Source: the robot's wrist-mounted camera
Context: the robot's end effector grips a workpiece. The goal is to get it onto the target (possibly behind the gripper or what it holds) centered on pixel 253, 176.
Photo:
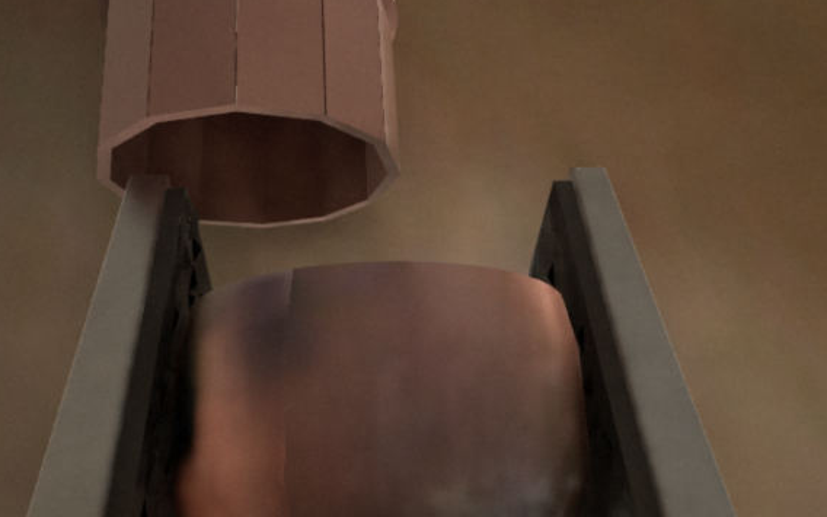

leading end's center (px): (378, 316)
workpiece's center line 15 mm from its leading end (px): (382, 465)
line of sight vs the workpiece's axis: 76 degrees
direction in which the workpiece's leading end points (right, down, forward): [-0.04, -0.94, 0.34]
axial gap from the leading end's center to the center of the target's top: 18.7 mm
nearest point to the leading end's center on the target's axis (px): (252, 333)
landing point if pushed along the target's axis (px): (370, 154)
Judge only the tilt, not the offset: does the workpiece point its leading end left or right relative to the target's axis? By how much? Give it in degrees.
right, 1 degree
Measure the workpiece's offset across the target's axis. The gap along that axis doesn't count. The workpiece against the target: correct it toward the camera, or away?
away
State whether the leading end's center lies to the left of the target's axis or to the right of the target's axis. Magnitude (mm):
right, 13.5 mm
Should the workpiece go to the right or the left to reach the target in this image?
The left
